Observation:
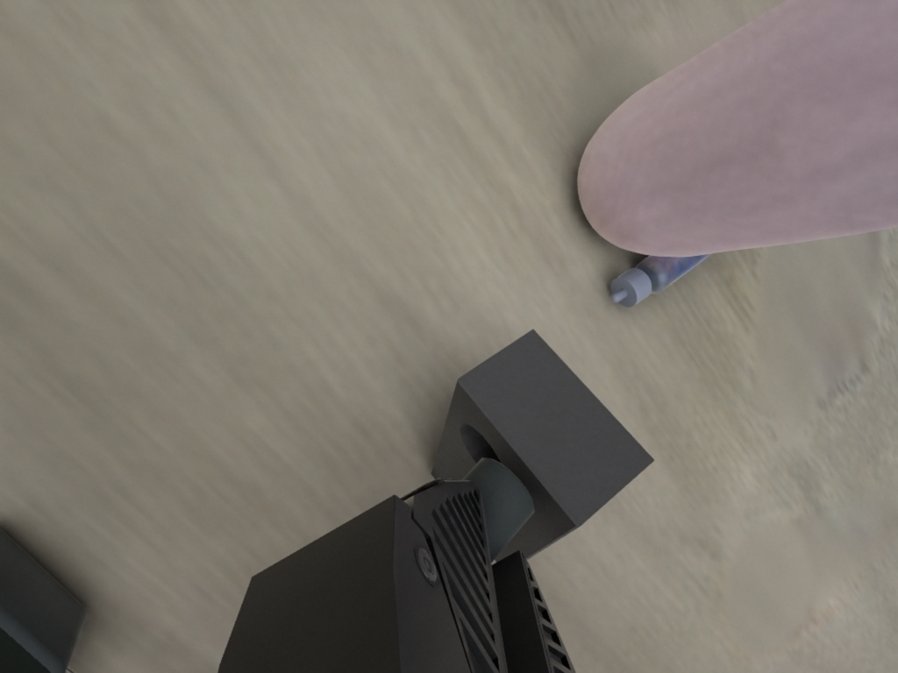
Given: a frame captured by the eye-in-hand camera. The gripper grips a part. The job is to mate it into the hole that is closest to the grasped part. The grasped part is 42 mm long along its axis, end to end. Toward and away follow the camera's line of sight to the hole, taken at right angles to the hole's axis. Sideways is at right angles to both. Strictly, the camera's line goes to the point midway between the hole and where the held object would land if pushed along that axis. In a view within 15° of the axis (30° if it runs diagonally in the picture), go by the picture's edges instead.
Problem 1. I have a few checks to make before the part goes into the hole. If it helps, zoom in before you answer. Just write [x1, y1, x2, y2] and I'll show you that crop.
[400, 350, 630, 580]
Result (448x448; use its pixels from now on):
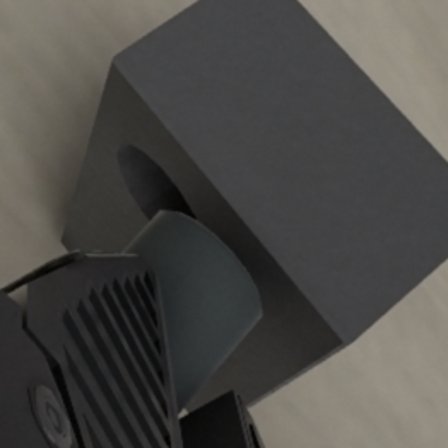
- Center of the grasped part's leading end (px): (212, 260)
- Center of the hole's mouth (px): (160, 202)
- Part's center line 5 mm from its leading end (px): (186, 287)
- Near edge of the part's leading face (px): (233, 248)
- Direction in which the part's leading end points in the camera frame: [0.72, -0.58, 0.39]
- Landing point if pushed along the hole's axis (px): (233, 243)
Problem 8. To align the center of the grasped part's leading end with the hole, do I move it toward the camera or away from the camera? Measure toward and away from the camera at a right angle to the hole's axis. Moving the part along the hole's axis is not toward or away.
Away
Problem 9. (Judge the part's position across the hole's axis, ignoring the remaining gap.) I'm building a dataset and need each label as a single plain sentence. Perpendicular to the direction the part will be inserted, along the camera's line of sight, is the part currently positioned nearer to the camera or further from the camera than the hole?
It is positioned nearer to the camera.
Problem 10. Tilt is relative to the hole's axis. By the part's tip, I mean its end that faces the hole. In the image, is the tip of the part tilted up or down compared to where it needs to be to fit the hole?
up
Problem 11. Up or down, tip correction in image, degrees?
Down 6°
